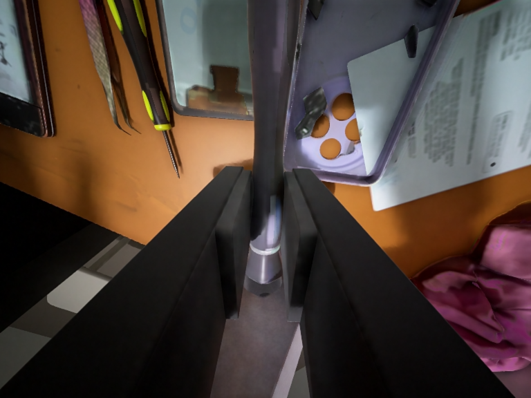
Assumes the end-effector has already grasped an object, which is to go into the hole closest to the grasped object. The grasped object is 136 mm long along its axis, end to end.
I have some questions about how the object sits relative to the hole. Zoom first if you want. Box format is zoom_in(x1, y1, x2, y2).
zoom_in(150, 110, 370, 330)
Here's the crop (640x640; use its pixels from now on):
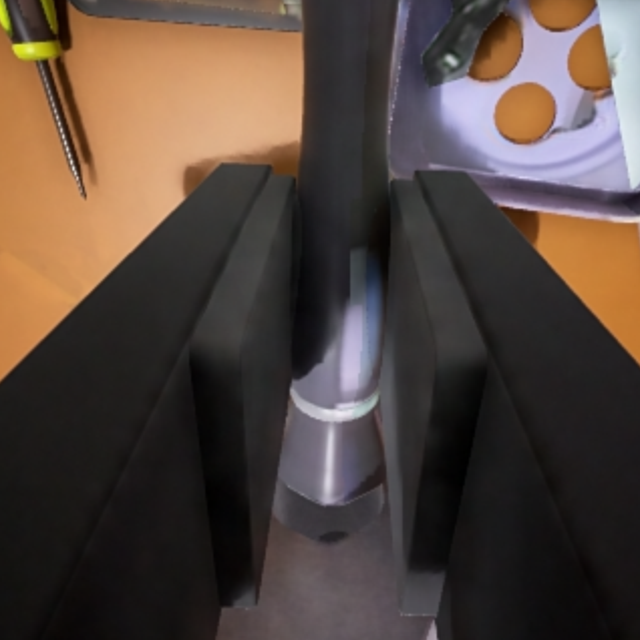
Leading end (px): (332, 462)
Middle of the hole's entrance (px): (328, 487)
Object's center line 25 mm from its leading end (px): (337, 331)
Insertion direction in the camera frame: [0.05, 0.89, 0.44]
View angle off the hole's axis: 39°
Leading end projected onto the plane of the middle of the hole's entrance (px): (335, 498)
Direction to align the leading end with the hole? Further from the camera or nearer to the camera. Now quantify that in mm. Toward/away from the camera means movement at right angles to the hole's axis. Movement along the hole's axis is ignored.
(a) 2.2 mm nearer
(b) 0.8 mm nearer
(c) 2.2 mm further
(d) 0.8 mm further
c
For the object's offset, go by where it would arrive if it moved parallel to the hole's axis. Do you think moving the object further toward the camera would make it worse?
Yes
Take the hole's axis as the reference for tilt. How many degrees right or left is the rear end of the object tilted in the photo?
5° right.
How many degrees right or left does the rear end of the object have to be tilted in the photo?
5° left.
